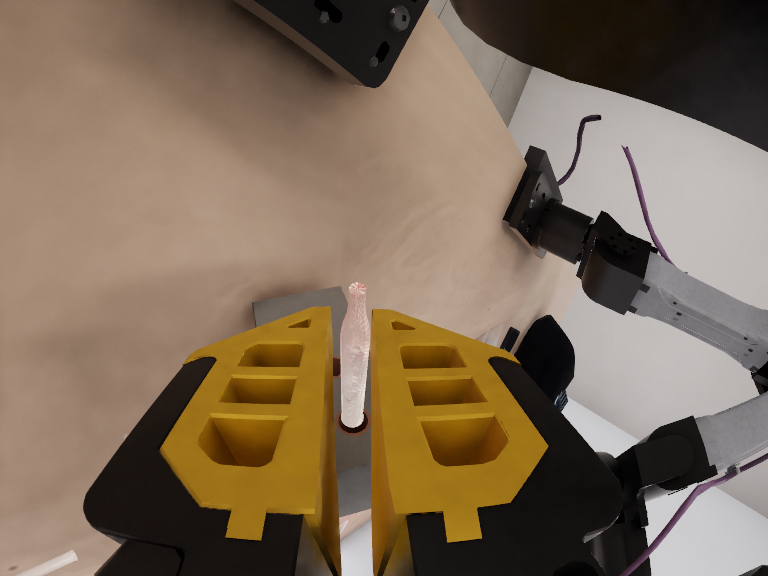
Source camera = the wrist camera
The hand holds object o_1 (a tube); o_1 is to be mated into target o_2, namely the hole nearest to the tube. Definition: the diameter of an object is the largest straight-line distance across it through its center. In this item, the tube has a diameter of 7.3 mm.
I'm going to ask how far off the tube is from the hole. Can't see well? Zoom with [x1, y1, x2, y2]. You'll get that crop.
[260, 320, 450, 510]
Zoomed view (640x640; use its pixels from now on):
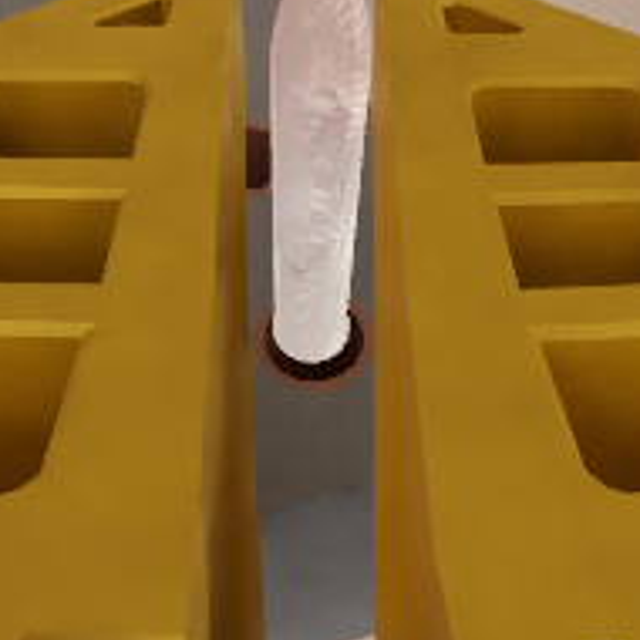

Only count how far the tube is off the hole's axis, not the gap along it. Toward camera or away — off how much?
7.7 mm toward the camera.

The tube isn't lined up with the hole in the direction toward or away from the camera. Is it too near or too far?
Too near

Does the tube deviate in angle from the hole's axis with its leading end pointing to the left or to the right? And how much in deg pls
1° left

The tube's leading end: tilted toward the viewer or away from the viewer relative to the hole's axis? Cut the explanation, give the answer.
away

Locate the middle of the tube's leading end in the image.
(310, 327)

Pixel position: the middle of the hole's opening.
(313, 338)

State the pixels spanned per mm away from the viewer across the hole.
7.7

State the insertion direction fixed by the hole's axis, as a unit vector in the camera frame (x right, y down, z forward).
[-0.05, 0.78, 0.62]

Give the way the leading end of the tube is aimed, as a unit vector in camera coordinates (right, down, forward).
[-0.09, 0.67, 0.74]

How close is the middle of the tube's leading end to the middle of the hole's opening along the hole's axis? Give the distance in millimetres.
14.6 mm

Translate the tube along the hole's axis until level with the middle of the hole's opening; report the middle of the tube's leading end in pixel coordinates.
(312, 399)
